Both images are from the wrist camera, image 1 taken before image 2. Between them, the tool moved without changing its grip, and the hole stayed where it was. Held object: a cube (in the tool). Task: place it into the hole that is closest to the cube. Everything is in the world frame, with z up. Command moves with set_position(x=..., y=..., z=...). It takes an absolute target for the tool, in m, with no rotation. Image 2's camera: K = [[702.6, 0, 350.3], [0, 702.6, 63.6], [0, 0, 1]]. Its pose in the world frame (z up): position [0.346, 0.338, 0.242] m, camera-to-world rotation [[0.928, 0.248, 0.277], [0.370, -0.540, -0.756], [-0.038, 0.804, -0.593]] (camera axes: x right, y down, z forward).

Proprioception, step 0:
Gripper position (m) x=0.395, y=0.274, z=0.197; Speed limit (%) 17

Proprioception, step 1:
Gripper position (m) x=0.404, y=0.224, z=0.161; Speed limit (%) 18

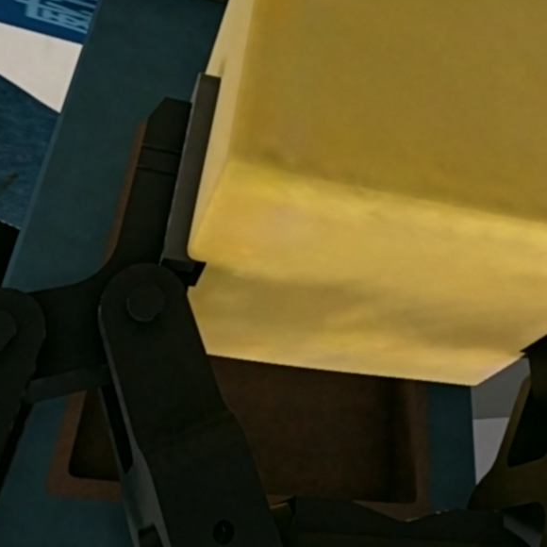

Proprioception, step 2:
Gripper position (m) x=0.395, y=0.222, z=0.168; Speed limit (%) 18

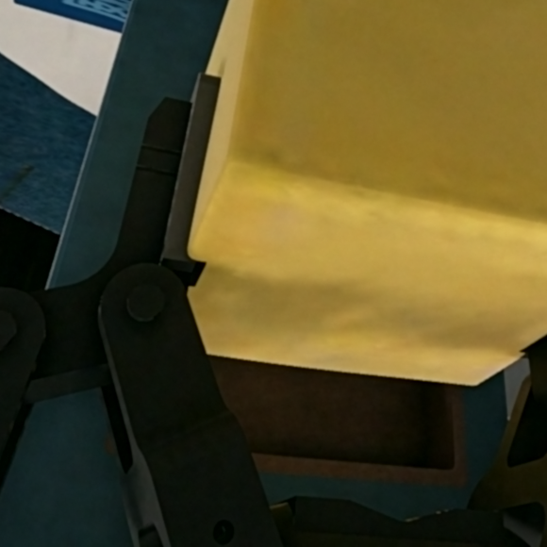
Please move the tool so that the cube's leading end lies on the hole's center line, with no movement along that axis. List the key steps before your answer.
Now at x=0.395, y=0.222, z=0.168
Move by x=0.003, y=0.000, z=0.011
x: 0.395 + 0.003 = 0.398
y: 0.222 + 0.000 = 0.222
z: 0.168 + 0.011 = 0.179
Answer: set_position(x=0.398, y=0.222, z=0.179)

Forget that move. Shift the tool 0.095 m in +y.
set_position(x=0.395, y=0.317, z=0.168)
